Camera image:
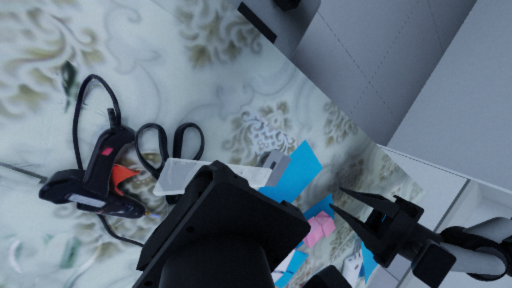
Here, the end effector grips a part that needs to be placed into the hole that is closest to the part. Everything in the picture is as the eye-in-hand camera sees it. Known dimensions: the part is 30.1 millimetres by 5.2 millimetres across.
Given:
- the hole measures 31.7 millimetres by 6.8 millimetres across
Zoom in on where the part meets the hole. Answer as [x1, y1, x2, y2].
[200, 120, 300, 220]
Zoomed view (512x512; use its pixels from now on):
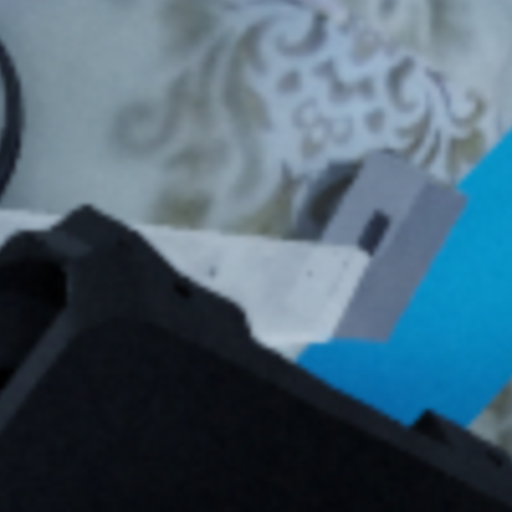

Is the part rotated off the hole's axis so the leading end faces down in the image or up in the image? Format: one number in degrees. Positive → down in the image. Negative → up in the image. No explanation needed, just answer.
-2.8

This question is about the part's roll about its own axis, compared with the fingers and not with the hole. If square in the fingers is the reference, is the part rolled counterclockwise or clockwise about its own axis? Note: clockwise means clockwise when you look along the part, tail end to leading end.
counterclockwise

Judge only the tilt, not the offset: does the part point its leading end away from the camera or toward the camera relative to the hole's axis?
away

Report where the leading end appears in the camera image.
[343, 294]

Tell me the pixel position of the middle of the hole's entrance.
[359, 258]

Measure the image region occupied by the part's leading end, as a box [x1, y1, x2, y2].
[315, 247, 371, 342]

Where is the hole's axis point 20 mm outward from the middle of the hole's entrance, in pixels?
[328, 252]

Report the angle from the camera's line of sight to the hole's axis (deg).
26.9

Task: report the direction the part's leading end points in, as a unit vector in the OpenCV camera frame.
[0.46, 0.15, 0.87]

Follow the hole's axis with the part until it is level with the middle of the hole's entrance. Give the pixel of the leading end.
[346, 295]
